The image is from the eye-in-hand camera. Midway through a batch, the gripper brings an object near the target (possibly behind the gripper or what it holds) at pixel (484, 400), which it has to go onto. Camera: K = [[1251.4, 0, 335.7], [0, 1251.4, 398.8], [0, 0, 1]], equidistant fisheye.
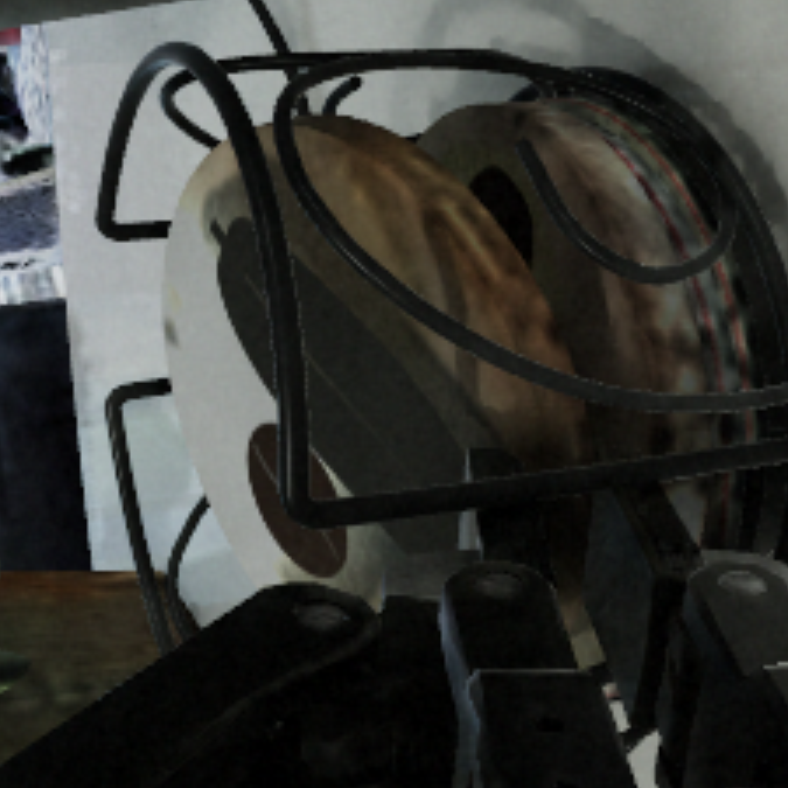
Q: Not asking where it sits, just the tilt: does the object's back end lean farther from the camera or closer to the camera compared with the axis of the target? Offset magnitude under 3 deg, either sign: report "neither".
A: Closer

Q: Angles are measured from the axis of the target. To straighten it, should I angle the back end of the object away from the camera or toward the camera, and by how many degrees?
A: Away from the camera, 12 degrees
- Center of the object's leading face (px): (369, 414)
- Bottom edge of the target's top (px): (523, 687)
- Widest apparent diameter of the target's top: 589 px
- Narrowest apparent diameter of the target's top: 281 px
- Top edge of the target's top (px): (440, 113)
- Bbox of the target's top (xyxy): [368, 103, 660, 688]
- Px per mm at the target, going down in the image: 5.9
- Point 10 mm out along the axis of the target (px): (431, 407)
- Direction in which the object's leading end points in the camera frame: [0.78, -0.31, 0.54]
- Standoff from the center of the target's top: 20.8 mm
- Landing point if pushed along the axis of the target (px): (482, 398)
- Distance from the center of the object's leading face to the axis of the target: 0.9 mm
